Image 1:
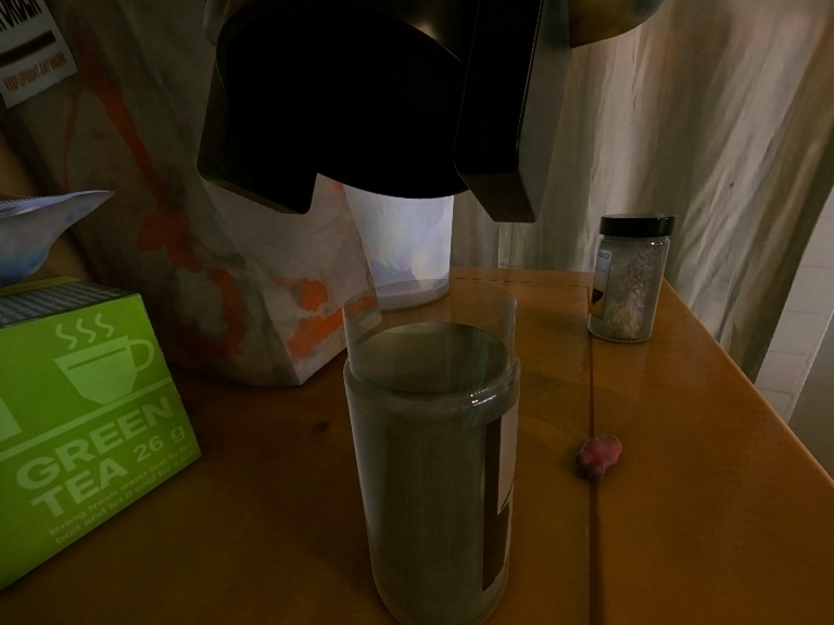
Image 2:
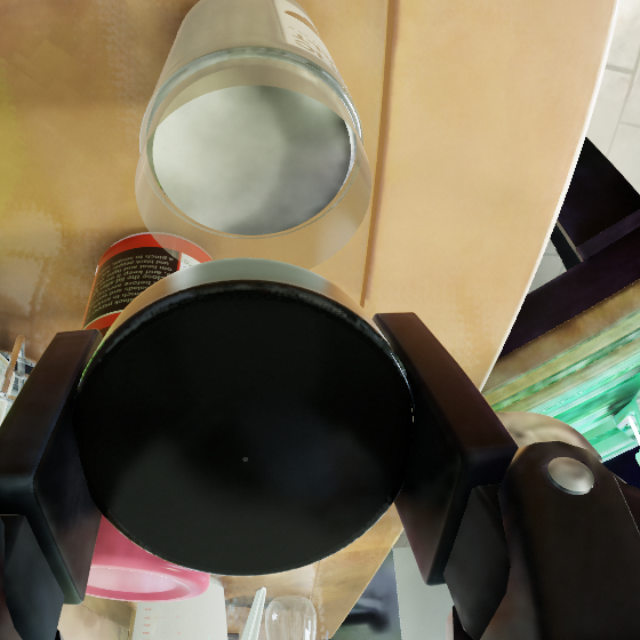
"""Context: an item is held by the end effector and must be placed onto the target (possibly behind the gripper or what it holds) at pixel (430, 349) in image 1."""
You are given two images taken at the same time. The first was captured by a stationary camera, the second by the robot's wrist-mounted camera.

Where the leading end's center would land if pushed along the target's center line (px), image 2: x=242, y=221
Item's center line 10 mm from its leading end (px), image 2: x=244, y=448
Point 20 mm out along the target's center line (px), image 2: x=254, y=219
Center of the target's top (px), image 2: x=252, y=158
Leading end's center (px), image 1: x=368, y=138

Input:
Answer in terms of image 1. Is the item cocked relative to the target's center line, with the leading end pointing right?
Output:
No

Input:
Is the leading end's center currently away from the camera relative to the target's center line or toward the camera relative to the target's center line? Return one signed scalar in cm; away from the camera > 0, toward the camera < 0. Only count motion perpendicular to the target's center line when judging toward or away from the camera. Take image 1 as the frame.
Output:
-1.15
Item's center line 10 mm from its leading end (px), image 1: x=380, y=83
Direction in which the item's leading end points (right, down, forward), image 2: [-0.01, -0.43, 0.90]
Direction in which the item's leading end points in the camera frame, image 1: [-0.20, 0.98, -0.07]

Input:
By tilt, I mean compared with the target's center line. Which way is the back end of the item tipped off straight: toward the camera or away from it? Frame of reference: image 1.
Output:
The back end is tipped away from the camera.

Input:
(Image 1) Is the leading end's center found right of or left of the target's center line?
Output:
Left
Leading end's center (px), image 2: x=243, y=410
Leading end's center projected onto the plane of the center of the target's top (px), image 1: x=390, y=376
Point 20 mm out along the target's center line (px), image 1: x=426, y=270

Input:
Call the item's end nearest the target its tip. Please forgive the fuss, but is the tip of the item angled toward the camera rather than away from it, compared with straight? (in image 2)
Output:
No

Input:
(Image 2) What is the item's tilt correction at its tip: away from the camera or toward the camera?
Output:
The tip needs 28° toward the camera.
